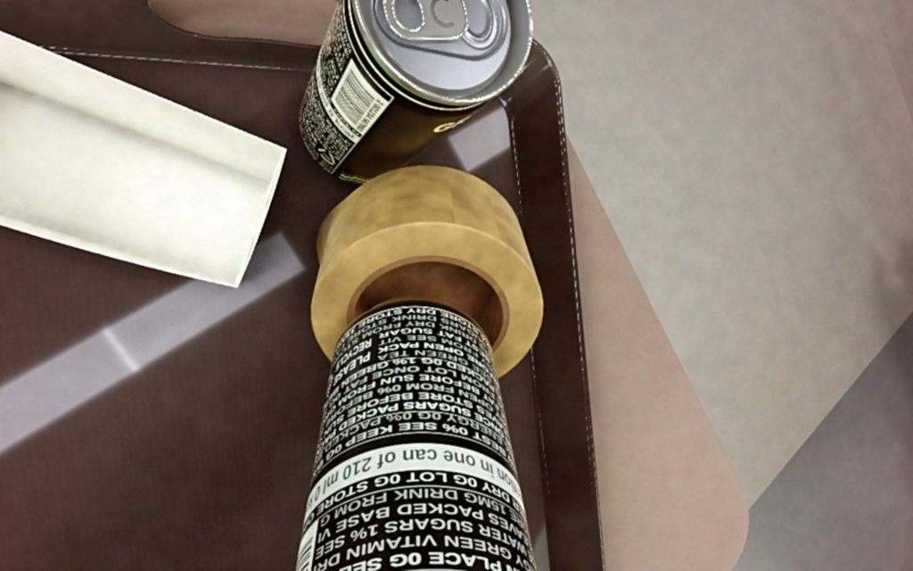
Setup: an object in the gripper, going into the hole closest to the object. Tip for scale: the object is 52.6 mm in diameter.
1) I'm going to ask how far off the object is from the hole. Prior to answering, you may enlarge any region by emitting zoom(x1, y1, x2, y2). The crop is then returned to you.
zoom(230, 31, 770, 571)
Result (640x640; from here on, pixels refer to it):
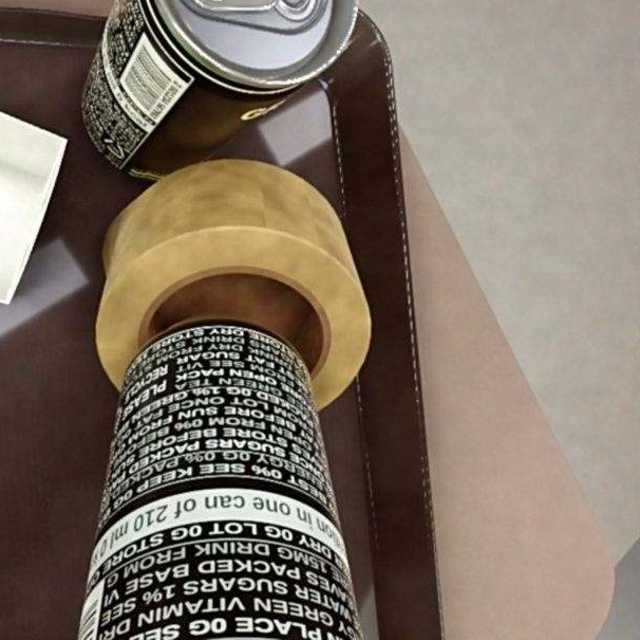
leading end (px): (217, 371)
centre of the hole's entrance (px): (235, 345)
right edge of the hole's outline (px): (323, 343)
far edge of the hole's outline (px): (236, 407)
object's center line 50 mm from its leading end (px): (219, 518)
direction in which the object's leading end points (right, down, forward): [-0.08, -0.57, 0.82]
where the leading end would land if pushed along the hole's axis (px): (217, 348)
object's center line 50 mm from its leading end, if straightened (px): (217, 524)
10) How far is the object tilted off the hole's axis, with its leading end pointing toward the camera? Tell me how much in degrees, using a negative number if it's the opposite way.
-2
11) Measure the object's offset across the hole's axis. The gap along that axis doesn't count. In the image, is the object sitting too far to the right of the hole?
No
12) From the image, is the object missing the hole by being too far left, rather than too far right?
Yes
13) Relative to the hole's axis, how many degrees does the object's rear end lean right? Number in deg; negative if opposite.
1
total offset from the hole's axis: 0.006 m
